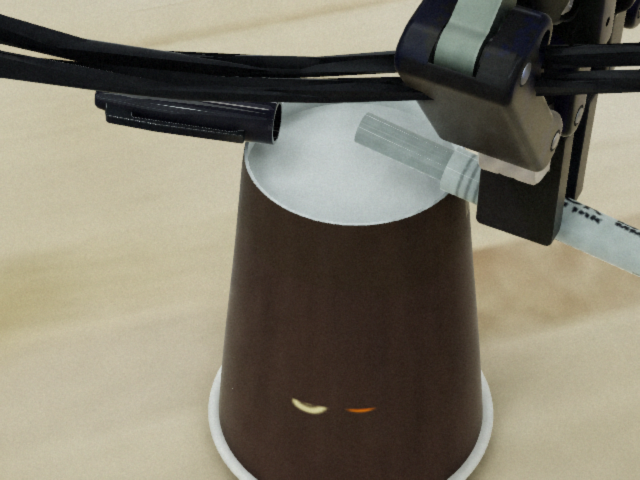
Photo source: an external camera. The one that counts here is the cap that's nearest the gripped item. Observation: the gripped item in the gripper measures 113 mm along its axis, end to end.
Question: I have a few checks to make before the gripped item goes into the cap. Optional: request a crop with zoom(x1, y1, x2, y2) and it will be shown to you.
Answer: zoom(170, 0, 490, 320)
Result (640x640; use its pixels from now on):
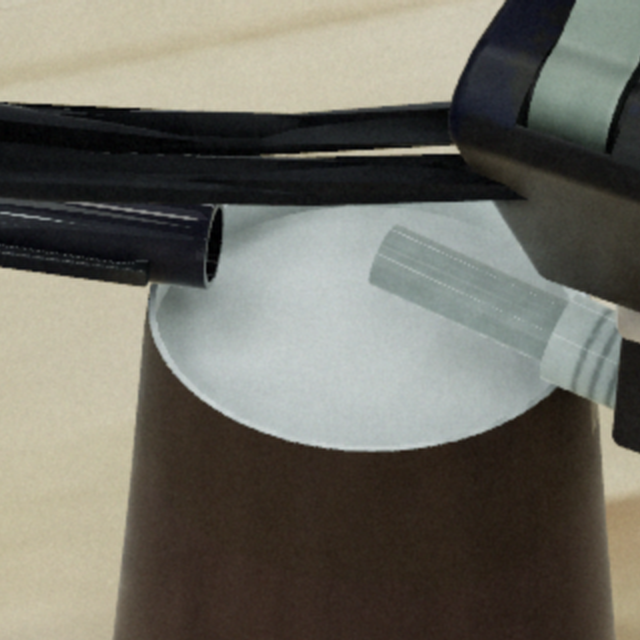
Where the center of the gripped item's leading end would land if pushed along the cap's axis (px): [213, 229]
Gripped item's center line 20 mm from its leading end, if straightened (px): [530, 276]
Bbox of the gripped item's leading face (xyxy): [368, 224, 399, 285]
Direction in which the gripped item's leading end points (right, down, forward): [-0.88, -0.41, 0.23]
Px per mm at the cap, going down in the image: 7.3

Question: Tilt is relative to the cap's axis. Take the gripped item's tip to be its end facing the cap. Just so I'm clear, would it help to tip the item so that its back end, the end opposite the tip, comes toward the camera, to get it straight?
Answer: No

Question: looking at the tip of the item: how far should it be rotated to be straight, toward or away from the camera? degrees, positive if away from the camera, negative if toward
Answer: -6.6°

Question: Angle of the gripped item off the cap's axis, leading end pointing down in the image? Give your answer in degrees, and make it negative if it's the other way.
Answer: -15.5
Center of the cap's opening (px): [214, 244]
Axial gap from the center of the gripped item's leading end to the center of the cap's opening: 23.6 mm
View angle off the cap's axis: 80.0°
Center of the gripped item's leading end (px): [384, 254]
